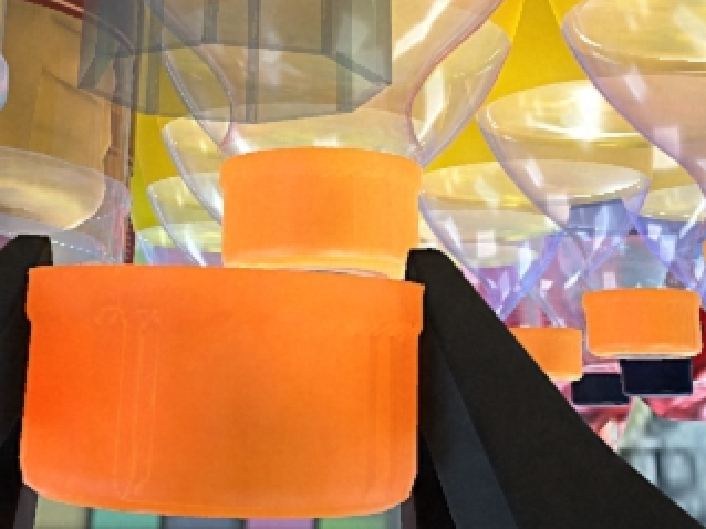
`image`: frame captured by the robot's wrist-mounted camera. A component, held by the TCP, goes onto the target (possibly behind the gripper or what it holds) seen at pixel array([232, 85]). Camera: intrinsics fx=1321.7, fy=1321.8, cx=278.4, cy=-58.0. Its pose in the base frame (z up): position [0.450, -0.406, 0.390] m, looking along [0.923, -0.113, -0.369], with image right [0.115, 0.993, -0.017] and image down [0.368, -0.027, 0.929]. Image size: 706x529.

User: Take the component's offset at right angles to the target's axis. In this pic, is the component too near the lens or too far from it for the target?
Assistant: Too far

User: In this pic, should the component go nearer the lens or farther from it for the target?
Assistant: Nearer

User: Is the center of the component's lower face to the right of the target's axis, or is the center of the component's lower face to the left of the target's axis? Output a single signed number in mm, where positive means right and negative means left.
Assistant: 0.1

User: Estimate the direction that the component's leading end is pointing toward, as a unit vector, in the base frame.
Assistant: [-0.07, 0.03, -1.00]

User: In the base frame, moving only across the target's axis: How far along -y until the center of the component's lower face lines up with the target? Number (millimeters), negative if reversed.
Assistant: -0.3

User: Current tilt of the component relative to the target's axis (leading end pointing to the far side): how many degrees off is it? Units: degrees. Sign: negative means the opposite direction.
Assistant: -4

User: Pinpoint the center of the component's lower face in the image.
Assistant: (227, 280)

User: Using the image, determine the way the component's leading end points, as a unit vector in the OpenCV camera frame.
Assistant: [0.04, -0.95, 0.30]

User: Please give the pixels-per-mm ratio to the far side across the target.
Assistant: 3.2

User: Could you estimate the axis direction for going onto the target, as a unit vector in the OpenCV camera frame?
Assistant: [0.02, -0.93, 0.37]

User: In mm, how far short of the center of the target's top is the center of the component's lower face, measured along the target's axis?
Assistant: 15.5 mm

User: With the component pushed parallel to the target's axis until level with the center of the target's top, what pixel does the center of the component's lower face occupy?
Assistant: (233, 92)

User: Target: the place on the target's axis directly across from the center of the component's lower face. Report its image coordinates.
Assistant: (226, 276)

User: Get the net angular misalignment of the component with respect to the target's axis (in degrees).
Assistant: 4
